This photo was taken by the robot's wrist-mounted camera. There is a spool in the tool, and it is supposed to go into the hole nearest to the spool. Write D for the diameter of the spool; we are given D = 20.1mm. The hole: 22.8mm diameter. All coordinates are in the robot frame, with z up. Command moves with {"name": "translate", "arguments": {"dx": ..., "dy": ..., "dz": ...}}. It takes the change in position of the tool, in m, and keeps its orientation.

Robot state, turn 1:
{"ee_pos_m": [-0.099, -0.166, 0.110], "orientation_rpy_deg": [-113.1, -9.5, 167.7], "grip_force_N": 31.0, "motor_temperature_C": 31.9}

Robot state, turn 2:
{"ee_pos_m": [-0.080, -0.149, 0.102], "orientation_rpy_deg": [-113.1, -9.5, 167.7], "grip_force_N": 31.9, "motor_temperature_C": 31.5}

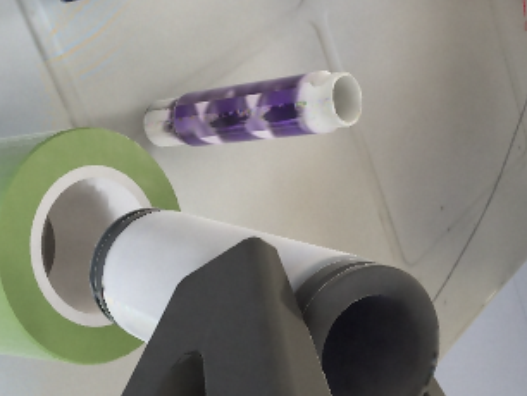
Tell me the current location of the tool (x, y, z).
[-0.080, -0.149, 0.102]
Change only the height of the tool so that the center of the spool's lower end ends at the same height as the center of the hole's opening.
{"name": "translate", "arguments": {"dx": 0.000, "dy": 0.000, "dz": -0.013}}
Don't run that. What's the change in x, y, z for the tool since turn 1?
[0.019, 0.017, -0.008]
